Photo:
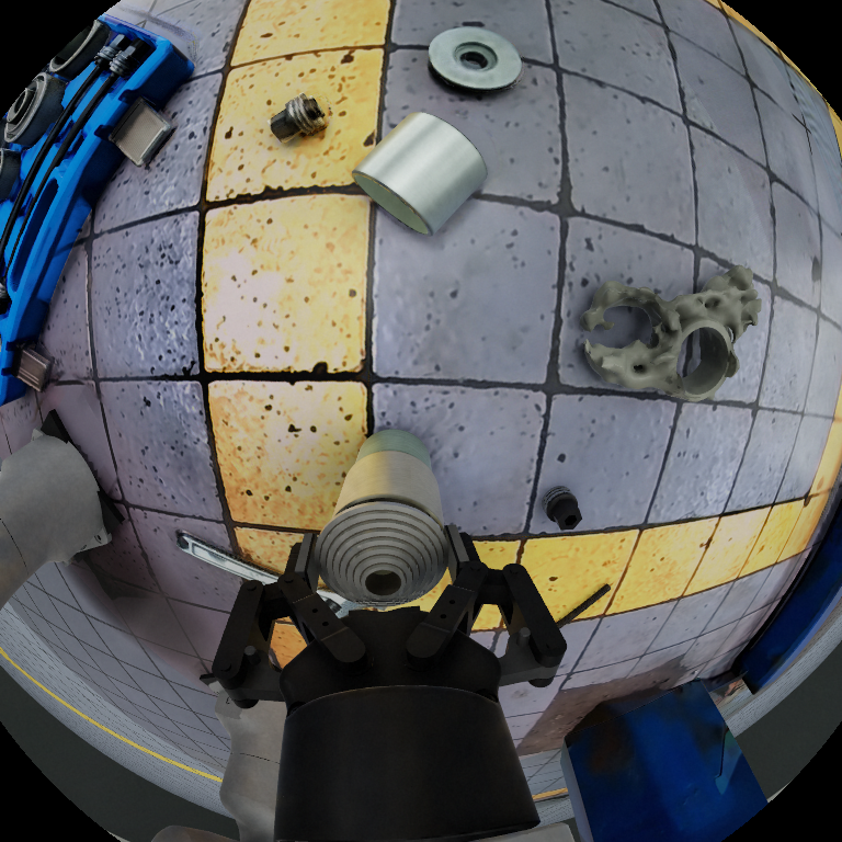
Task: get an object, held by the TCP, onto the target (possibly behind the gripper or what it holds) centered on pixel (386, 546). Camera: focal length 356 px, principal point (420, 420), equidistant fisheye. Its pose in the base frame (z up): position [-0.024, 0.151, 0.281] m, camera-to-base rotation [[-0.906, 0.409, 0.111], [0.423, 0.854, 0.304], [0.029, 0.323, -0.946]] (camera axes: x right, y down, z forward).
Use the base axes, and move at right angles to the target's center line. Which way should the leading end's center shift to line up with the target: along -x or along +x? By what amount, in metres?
-x, 0.0031 m
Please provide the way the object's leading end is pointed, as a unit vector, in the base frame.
[0.10, -0.02, -1.00]
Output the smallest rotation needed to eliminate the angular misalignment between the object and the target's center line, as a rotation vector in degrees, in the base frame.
[1, 6, 0]
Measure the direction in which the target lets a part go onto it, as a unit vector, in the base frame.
[0.00, 0.00, -1.00]
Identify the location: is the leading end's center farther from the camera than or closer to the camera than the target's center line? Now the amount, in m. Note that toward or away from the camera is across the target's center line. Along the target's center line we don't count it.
farther, 0.0027 m
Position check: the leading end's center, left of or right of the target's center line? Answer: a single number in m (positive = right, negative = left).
-0.0020
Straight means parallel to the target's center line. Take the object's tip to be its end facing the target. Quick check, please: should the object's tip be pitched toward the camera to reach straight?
Yes
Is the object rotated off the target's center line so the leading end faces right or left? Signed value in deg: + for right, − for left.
-5.3
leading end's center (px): (381, 558)
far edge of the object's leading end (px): (378, 603)
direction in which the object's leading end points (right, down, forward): [-0.12, -0.30, 0.95]
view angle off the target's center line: 39.2°
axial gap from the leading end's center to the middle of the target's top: 0.0075 m
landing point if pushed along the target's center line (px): (382, 549)
